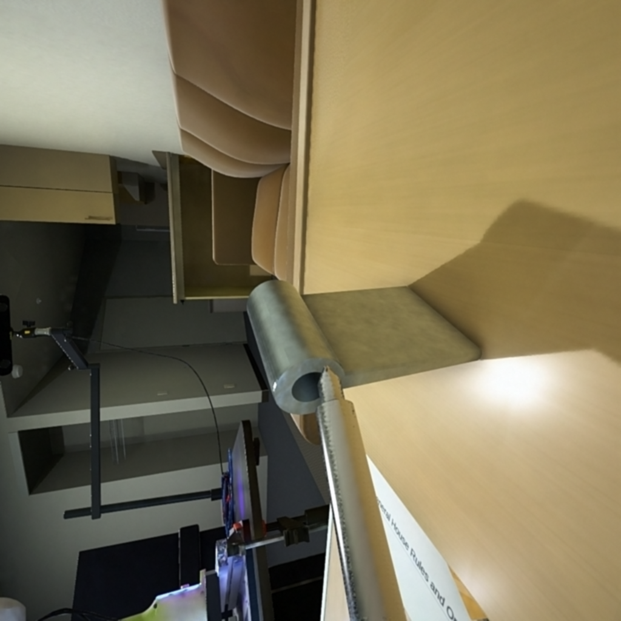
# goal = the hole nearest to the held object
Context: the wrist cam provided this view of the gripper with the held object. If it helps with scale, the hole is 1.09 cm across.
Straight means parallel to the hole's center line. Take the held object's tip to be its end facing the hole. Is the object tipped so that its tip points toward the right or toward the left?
Its tip points toward the right.
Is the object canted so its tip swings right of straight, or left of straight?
Right
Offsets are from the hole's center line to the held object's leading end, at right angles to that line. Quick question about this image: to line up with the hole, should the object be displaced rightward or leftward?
It should be displaced leftward.
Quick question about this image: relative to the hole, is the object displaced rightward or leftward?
It's displaced rightward.
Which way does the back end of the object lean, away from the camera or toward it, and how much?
Away from the camera, 13.1 degrees.
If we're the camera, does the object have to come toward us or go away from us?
away from us
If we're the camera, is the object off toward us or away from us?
toward us
